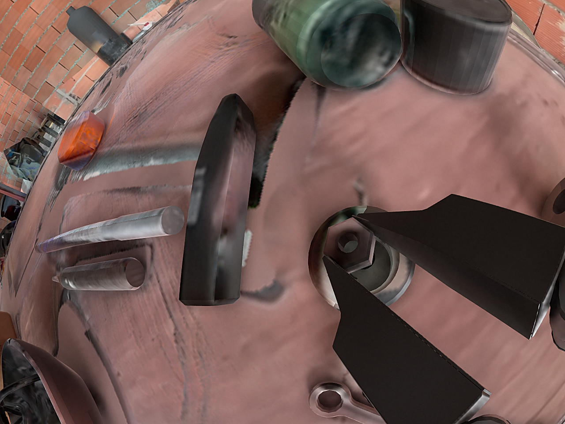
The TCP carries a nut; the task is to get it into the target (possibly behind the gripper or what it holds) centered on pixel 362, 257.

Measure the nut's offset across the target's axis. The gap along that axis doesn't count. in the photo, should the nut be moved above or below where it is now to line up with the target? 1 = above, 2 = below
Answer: 2
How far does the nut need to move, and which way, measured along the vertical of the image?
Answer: 2.4 mm toward the bottom
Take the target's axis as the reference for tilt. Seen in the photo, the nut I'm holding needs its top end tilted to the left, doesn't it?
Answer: No
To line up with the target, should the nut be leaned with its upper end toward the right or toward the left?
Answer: Its upper end should be leaned toward the right.
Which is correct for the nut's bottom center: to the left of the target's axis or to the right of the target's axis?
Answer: Left
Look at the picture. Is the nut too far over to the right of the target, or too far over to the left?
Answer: left
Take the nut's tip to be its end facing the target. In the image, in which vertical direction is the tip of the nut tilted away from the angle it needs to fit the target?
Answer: Down
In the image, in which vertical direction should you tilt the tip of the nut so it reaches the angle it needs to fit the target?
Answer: Up
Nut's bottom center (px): (353, 250)
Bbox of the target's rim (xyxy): [325, 221, 398, 295]
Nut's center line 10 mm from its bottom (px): (347, 242)
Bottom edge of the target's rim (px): (363, 295)
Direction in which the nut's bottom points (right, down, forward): [0.43, 0.37, 0.83]
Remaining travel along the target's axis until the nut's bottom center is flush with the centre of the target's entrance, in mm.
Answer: Unclear when looking along the axis: roughly 0 to 5 mm. A side view would help.
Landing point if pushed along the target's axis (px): (353, 251)
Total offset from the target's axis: 3.6 mm
